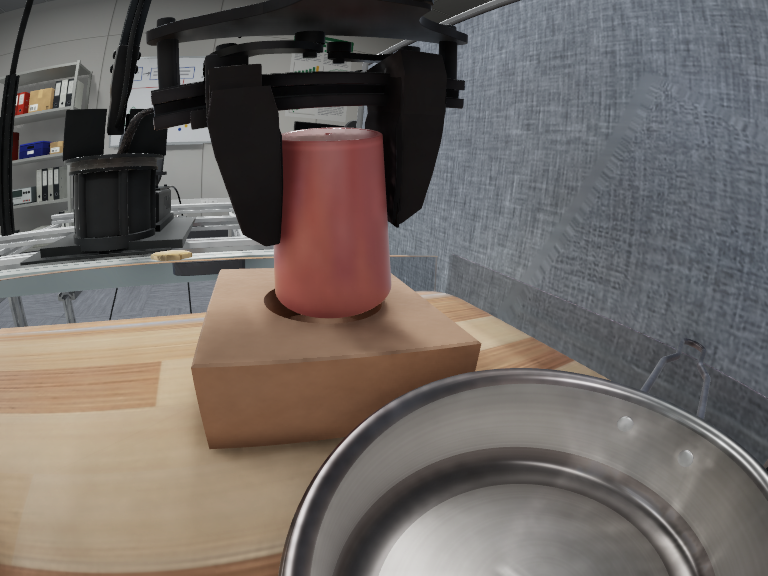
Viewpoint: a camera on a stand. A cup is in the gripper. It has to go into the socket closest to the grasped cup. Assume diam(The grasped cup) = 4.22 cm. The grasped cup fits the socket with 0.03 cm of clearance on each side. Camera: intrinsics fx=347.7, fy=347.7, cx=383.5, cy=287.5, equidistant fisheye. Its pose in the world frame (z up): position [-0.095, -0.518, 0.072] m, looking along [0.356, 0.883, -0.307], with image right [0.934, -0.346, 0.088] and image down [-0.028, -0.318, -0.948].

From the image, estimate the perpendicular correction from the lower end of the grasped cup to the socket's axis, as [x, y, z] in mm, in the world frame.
[-3.7, -0.8, 0.0]
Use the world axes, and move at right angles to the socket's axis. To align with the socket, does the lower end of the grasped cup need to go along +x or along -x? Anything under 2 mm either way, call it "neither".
-x
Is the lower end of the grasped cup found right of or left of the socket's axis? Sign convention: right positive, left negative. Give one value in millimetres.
3
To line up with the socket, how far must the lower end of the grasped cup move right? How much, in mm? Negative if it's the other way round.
-3
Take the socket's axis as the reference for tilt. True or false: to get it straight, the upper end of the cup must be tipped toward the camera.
False
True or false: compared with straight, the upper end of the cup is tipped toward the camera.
True
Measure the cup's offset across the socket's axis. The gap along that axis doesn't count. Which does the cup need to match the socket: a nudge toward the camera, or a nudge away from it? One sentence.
It needs a nudge toward the camera.
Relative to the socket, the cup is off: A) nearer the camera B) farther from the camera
B
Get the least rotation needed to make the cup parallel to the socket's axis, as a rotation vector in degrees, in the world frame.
[-13, 8, 0]
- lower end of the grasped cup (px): x=333, y=283
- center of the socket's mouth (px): x=322, y=299
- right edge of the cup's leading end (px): x=390, y=281
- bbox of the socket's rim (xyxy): [263, 281, 381, 323]
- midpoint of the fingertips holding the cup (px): x=328, y=223
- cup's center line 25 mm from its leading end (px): x=330, y=218
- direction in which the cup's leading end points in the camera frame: [-0.03, 0.84, 0.54]
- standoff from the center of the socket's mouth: 6 mm
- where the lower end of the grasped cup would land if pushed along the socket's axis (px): x=332, y=298
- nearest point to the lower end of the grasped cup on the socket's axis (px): x=323, y=284
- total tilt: 15°
